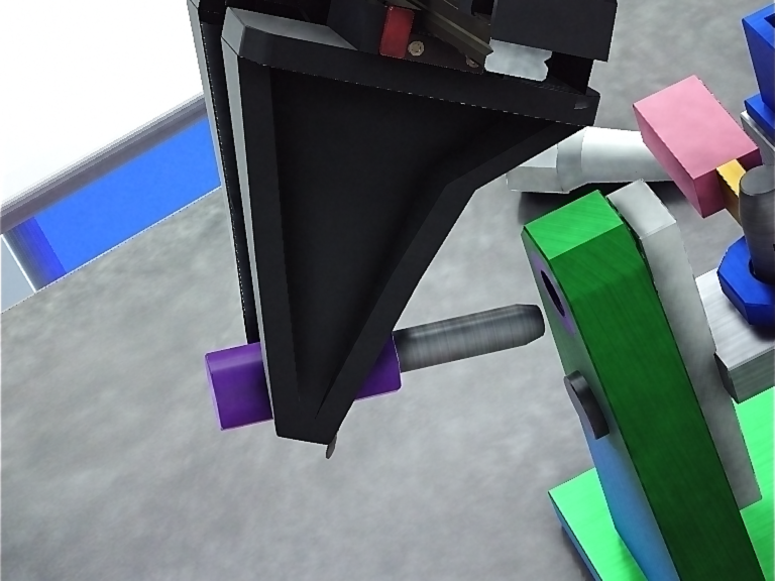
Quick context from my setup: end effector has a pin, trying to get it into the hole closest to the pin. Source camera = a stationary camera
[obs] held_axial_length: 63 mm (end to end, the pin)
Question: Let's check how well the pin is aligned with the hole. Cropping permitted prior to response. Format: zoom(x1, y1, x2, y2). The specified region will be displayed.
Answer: zoom(360, 190, 620, 450)
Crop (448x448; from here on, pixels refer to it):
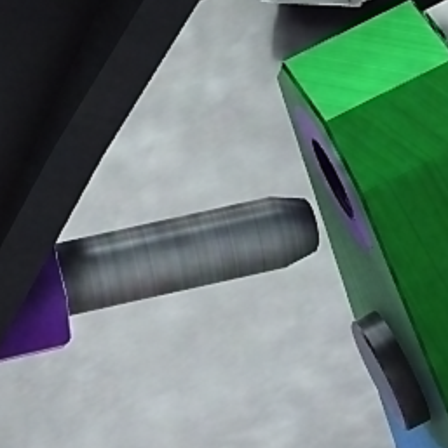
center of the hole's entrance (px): (333, 178)
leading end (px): (312, 224)
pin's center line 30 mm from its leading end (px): (45, 283)
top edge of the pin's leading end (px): (305, 195)
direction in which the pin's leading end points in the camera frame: [0.97, -0.21, 0.14]
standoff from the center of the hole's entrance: 4 mm
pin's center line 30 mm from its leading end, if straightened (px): (67, 351)
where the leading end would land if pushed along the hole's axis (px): (346, 206)
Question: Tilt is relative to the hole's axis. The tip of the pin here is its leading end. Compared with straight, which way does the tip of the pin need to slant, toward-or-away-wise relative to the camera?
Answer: Toward the camera
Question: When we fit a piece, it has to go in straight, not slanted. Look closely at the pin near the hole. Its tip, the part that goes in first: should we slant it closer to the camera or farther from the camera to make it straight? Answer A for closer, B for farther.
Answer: A
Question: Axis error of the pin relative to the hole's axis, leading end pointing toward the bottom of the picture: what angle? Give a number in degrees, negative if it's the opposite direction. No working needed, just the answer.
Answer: 14.7
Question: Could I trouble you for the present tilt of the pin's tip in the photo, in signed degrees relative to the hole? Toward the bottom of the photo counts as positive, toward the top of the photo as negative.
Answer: +14.7°
